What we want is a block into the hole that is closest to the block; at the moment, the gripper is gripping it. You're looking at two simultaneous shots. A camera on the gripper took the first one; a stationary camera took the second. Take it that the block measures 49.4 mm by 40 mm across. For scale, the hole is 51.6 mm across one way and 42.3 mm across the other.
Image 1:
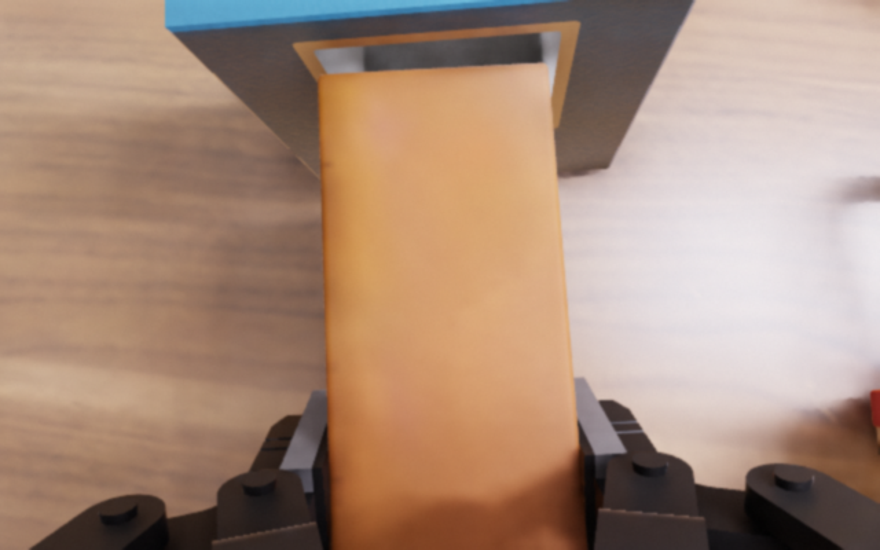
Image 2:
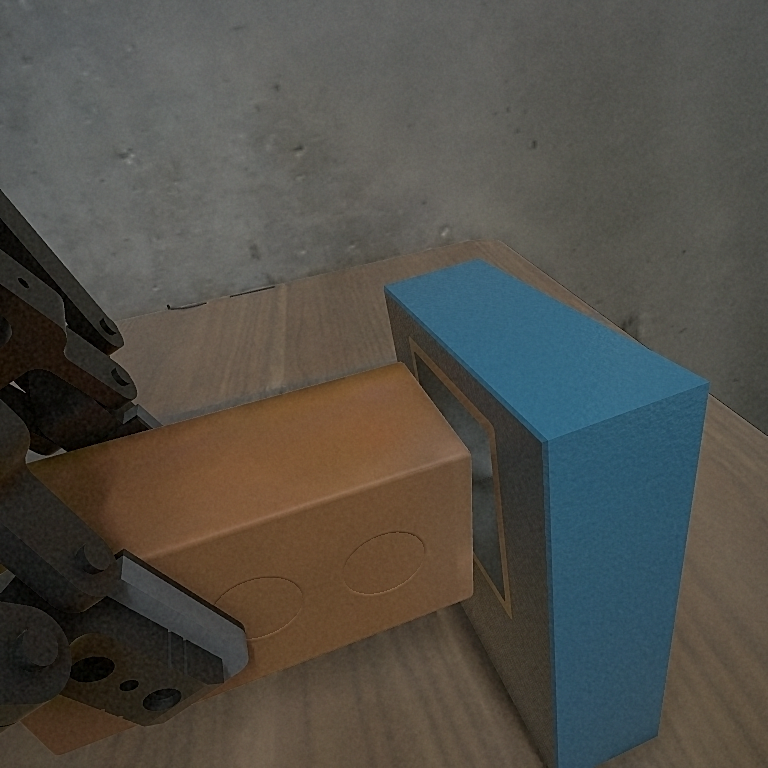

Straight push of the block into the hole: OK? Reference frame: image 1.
No. Swing the block's back end 3 deg further from the camera, pivoting on its leading end. Roll it 5 deg anticlockwise, as seen from its back end. Move the block 2.9 mm to the right and 2.1 mm nearer to the camera. Then slide it straight in.
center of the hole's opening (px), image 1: (447, 93)
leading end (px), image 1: (434, 118)
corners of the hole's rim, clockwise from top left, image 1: (312, 50), (562, 30), (546, 124), (366, 136)
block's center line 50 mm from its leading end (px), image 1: (447, 365)
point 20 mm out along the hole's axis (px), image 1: (451, 190)
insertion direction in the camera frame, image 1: [-0.04, -0.99, 0.12]
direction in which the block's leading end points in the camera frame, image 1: [-0.05, -0.98, 0.17]
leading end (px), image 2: (438, 476)
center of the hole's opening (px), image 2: (458, 472)
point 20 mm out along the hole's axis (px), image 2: (383, 498)
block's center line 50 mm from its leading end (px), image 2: (245, 539)
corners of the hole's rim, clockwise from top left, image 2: (413, 350), (488, 433), (505, 603), (438, 496)
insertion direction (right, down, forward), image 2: [0.94, -0.30, 0.17]
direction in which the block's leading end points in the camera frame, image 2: [0.94, -0.26, 0.21]
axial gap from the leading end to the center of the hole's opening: 4.4 mm
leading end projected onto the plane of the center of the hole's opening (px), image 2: (453, 470)
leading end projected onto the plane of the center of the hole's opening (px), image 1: (433, 97)
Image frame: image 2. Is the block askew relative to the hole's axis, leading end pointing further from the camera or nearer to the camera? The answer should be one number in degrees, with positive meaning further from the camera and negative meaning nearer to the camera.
3
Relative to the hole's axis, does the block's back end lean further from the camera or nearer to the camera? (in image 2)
nearer
